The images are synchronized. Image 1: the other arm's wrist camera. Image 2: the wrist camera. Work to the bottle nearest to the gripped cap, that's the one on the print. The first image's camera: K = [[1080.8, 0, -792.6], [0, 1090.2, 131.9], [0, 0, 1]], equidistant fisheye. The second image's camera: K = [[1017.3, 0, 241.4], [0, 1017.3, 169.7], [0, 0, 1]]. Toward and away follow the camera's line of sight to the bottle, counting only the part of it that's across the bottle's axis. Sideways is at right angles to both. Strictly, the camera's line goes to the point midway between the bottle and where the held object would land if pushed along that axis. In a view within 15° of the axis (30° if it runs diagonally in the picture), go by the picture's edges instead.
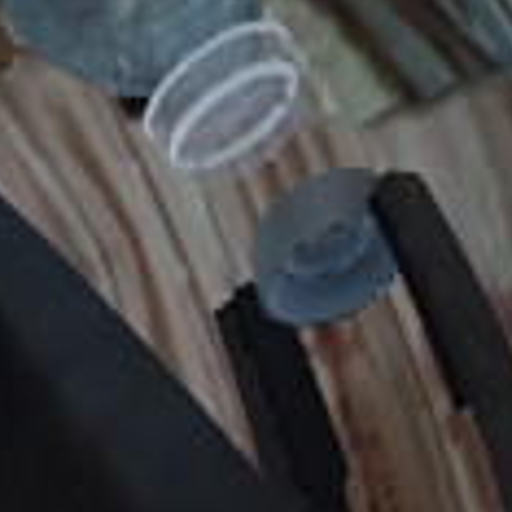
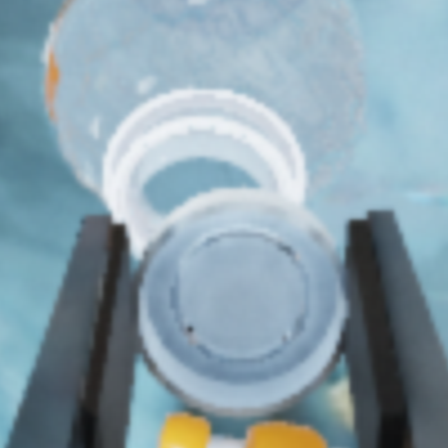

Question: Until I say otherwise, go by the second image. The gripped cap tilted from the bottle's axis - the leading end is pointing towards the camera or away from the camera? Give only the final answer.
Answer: Away
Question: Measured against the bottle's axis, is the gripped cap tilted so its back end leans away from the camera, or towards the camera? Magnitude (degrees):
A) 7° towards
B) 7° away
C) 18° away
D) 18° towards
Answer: D
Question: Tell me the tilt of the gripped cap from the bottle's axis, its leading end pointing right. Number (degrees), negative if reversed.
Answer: +1
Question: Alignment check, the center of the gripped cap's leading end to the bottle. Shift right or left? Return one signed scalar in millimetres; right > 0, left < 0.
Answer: -7.0
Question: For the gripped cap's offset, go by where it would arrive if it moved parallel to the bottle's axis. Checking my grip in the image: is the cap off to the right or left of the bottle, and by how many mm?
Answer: Right, 7.0 mm
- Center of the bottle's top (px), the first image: (248, 145)
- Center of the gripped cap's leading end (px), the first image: (319, 224)
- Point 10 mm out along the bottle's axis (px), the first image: (269, 186)
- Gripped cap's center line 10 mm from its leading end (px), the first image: (333, 267)
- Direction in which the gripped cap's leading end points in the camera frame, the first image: [0.31, -0.73, 0.61]
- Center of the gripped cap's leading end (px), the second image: (241, 289)
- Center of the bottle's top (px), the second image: (202, 219)
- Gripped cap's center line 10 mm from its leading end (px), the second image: (241, 307)
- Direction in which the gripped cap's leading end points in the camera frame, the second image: [0.00, -0.17, 0.99]
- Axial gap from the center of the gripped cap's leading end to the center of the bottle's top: 23.4 mm
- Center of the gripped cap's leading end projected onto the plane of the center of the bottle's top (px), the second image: (240, 217)
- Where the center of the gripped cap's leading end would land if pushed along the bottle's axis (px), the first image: (270, 124)
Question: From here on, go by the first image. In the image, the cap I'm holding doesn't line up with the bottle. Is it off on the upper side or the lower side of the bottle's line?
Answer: upper
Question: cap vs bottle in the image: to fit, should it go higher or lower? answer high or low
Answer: low
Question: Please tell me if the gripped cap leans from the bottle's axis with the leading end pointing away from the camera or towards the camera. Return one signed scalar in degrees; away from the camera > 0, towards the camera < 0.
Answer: +17
